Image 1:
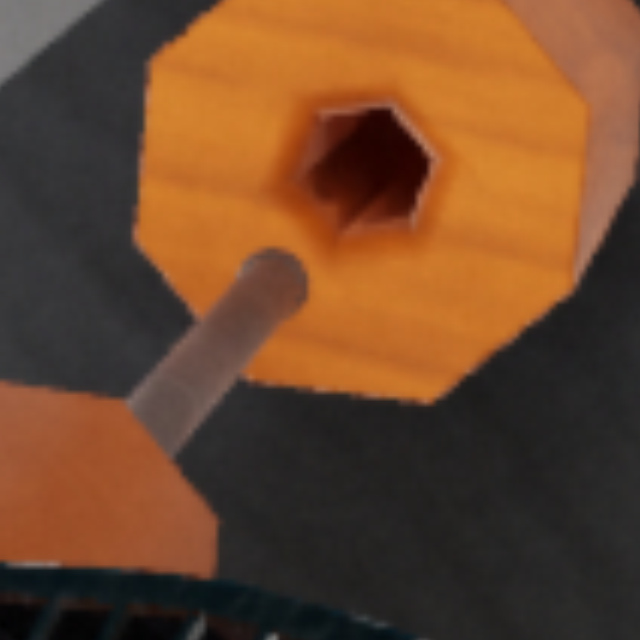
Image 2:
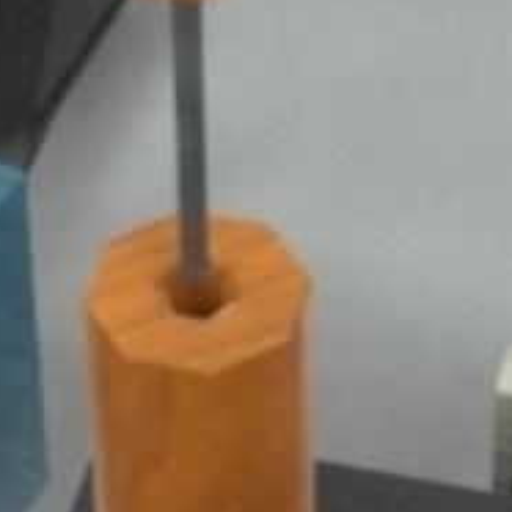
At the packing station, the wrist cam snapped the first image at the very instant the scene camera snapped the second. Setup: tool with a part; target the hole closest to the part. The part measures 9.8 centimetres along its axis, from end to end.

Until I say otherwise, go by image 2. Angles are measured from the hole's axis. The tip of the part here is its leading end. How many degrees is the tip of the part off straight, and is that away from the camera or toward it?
5°, away from the camera

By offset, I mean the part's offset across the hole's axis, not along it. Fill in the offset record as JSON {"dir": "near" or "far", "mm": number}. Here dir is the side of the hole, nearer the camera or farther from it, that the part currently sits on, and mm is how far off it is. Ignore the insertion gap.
{"dir": "near", "mm": 5.1}

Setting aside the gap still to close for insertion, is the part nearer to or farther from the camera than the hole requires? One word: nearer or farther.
nearer

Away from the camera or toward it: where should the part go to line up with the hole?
Away from it
